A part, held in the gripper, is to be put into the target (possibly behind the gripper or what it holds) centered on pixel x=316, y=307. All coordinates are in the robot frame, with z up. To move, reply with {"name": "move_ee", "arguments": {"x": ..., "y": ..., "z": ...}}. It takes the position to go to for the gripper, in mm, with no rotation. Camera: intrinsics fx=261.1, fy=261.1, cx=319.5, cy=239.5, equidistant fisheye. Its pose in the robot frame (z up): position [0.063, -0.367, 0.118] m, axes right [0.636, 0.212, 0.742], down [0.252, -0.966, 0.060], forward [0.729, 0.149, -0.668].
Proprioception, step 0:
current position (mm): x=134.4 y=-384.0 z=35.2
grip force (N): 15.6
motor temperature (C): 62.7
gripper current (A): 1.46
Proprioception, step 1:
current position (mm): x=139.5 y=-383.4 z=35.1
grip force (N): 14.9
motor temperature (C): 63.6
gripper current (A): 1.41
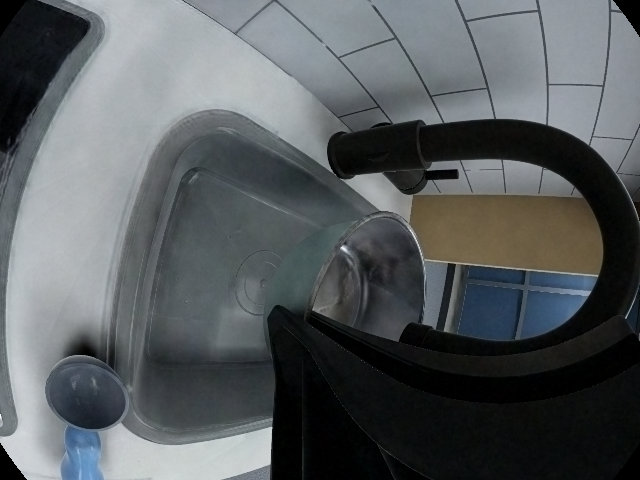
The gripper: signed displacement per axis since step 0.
x=5.1 y=0.6 z=-0.1
